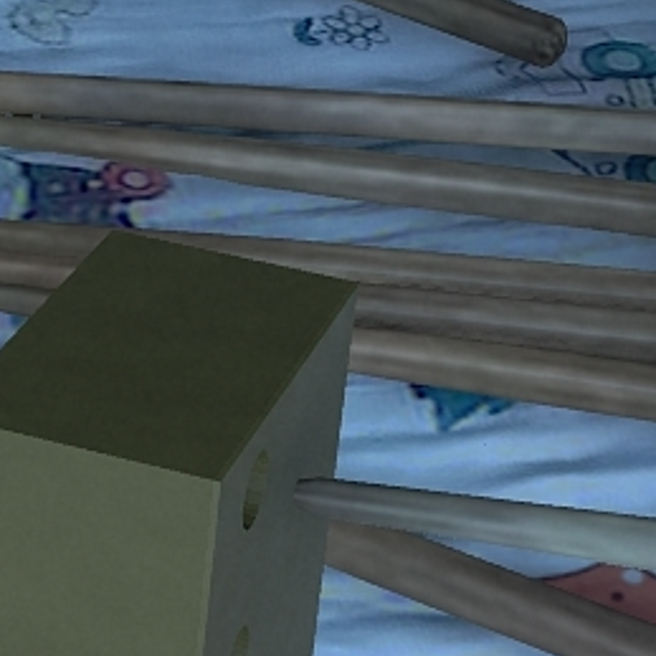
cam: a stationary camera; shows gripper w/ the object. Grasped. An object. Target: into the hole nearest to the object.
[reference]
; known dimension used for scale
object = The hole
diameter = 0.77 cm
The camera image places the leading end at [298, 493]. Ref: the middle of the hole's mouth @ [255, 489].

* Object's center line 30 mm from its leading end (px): [620, 539]
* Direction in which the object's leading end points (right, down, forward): [-0.92, -0.10, 0.39]
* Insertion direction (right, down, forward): [-0.93, -0.20, 0.31]
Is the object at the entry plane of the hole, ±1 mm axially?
No
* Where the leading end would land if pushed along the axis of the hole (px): [264, 485]
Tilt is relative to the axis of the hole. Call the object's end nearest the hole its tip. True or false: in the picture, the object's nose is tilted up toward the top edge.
False
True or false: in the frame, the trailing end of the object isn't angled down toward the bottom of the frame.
True
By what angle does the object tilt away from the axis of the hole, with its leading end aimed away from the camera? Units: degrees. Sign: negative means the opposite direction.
5
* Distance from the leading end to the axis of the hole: 3.4 mm
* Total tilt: 7°
